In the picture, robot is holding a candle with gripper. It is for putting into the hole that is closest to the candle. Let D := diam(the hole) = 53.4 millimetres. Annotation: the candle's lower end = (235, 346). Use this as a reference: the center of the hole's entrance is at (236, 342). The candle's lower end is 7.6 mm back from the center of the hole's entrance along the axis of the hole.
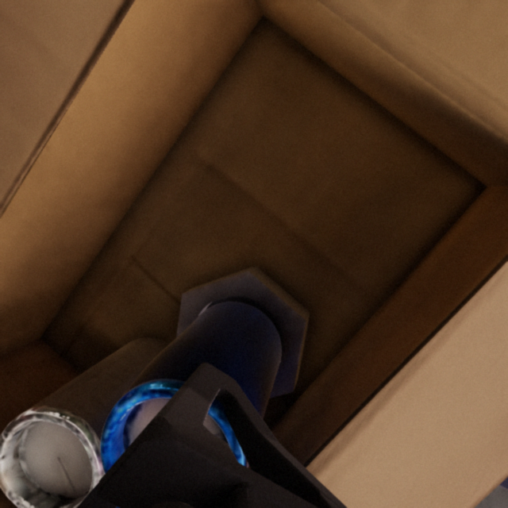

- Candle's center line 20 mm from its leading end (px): (227, 359)
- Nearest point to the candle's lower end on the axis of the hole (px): (233, 346)
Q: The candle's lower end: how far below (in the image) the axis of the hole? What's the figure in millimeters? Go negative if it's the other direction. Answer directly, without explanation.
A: -0.3
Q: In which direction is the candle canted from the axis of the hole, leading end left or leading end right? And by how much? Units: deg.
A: 3° left
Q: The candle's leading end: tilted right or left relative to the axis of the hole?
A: Left
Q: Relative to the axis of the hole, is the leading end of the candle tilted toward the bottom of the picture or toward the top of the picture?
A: Up
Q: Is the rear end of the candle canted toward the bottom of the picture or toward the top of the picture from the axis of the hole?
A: Down
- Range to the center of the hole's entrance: 28.3 cm
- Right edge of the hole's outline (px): (283, 345)
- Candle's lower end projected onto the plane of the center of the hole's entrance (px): (238, 342)
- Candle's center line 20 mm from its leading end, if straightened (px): (225, 358)
